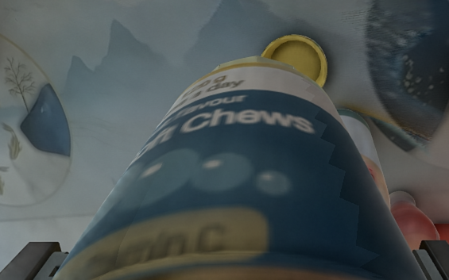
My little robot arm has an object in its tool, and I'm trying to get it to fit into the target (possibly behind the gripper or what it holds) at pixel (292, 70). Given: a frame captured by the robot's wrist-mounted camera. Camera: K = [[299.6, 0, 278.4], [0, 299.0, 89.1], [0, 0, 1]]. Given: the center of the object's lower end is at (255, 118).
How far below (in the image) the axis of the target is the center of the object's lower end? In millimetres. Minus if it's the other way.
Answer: -9.0
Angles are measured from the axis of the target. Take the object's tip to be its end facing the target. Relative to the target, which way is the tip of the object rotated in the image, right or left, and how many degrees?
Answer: Left, 13 degrees
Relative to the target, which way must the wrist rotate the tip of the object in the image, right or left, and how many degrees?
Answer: Right, 13 degrees
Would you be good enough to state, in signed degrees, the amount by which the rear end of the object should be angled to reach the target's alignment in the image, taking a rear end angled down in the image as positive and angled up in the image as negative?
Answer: -6°
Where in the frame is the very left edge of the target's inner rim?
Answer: (260, 69)
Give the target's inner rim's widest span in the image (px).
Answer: 64 px
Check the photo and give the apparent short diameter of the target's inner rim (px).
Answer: 61 px
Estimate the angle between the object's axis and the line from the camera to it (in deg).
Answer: 27 degrees
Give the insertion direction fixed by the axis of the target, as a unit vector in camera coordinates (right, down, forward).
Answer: [0.17, -0.26, 0.95]
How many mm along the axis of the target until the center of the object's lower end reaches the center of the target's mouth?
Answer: Unclear from nearly end-on: probably 137 to 164 mm. A look from the side would help.
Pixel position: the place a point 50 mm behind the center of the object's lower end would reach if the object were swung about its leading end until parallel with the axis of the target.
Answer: (207, 186)
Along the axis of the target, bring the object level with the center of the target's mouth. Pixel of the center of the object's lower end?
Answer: (296, 60)
